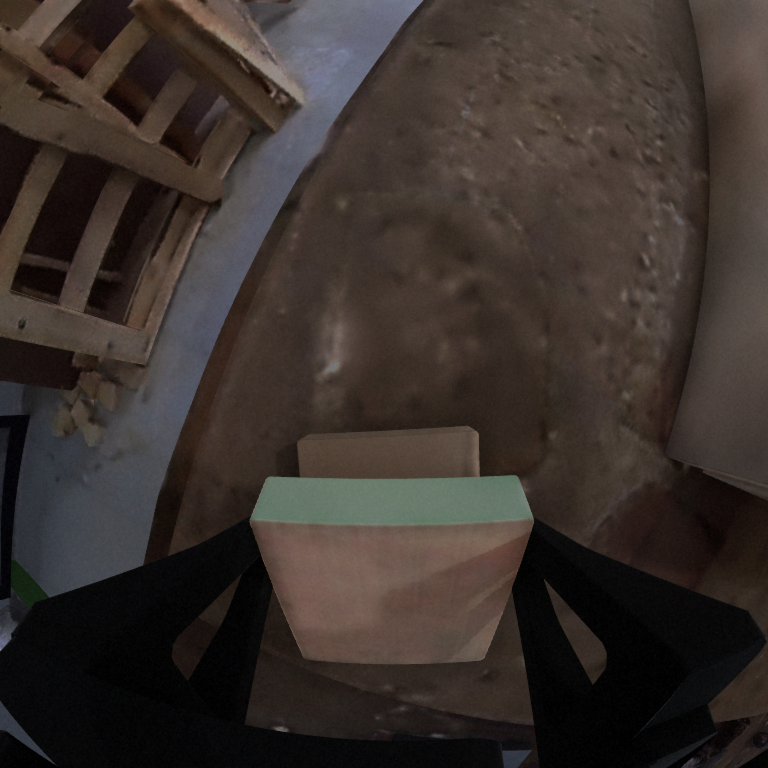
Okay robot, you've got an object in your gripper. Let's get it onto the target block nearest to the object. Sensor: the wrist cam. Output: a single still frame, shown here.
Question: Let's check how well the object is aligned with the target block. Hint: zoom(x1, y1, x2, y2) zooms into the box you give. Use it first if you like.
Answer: zoom(110, 338, 540, 768)
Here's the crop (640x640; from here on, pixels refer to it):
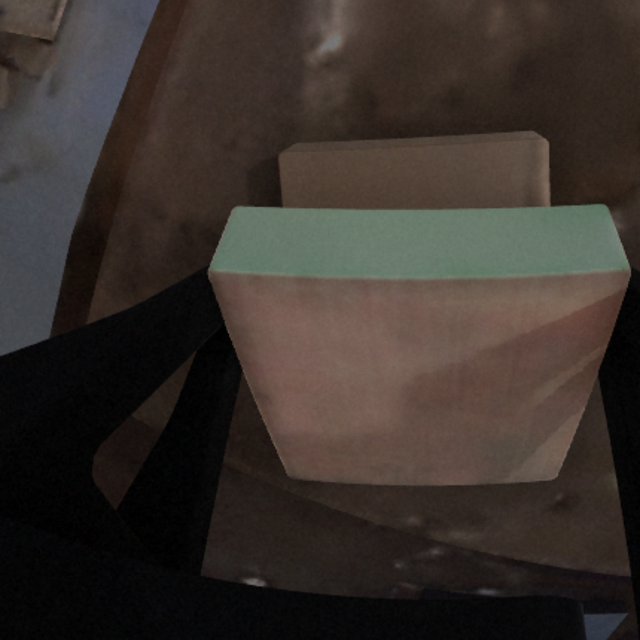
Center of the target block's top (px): (420, 300)
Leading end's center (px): (421, 347)
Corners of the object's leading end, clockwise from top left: (230, 203), (609, 201), (549, 427), (297, 426)
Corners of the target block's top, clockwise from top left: (275, 150), (550, 135), (549, 418), (307, 428)
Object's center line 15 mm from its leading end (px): (420, 402)
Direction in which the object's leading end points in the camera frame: [0.03, -0.45, 0.89]
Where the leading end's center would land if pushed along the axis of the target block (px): (422, 302)
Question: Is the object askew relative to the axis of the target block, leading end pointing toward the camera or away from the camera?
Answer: Toward
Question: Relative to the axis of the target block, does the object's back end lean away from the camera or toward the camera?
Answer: Away
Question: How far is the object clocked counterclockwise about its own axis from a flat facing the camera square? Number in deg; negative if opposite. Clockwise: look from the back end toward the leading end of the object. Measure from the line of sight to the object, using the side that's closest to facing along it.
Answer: 1
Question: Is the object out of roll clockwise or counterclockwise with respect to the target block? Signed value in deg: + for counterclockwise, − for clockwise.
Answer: -2
